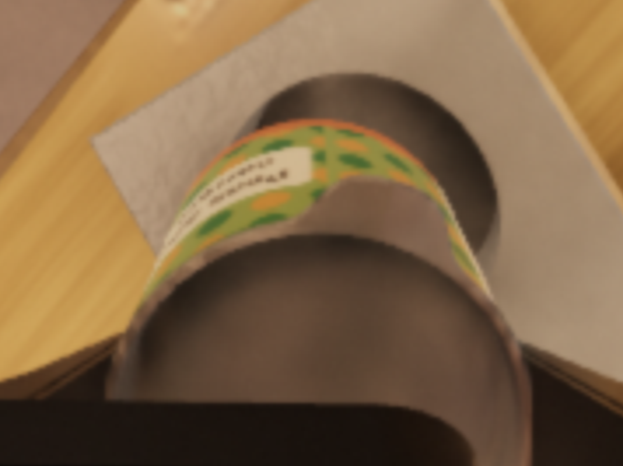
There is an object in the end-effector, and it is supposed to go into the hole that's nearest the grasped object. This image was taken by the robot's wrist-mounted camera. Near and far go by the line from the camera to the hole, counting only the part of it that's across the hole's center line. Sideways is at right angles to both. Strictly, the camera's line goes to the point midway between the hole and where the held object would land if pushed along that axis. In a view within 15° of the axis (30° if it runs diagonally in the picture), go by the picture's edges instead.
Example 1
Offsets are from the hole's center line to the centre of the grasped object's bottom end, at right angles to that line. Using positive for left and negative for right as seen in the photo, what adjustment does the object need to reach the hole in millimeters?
-4 mm

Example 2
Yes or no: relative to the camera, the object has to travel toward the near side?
Yes

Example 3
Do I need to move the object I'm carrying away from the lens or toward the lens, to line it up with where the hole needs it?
I need to move it toward the lens.

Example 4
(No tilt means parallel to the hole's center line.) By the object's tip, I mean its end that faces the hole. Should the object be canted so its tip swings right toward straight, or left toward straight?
Right

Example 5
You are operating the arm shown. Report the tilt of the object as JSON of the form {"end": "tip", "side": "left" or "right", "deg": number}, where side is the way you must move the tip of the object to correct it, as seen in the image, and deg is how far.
{"end": "tip", "side": "right", "deg": 11.5}
